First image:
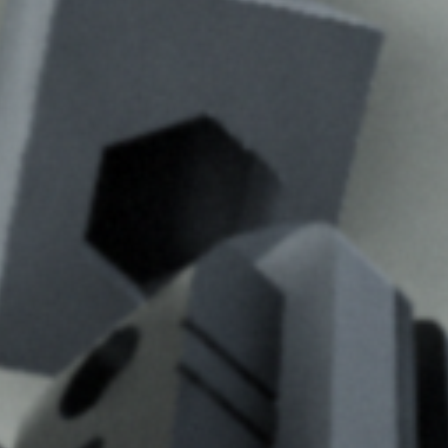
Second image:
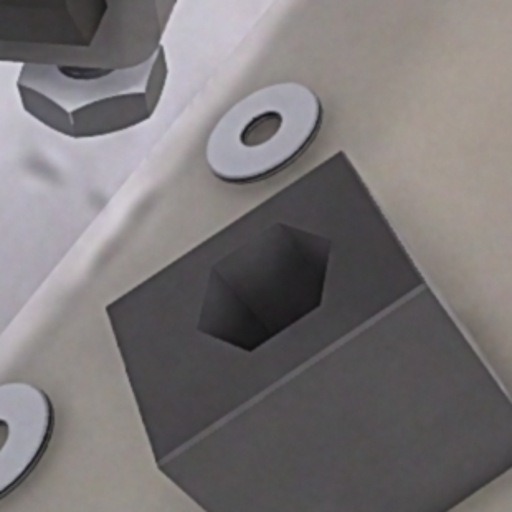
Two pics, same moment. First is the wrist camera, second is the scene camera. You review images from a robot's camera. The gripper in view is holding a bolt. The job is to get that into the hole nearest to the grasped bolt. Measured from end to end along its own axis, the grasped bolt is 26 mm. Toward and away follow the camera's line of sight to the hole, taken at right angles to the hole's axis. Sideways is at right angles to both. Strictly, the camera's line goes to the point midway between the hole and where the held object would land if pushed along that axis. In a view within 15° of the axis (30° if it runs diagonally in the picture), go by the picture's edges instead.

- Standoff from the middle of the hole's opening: 28.7 mm
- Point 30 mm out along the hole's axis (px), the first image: [264, 308]
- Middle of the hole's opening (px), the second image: [264, 284]
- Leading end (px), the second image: [98, 95]
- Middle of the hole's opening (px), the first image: [186, 220]
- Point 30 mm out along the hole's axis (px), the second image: [99, 91]
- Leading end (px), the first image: [289, 299]
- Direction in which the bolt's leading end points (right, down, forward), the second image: [-0.02, 0.71, 0.71]
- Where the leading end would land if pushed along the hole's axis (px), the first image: [211, 216]
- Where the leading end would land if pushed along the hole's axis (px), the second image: [254, 277]

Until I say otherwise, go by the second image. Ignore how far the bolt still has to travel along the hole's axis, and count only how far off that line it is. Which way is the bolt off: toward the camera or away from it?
Away from the camera, 2.0 mm.

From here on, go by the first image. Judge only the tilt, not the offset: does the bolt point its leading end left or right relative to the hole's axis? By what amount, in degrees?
13° right
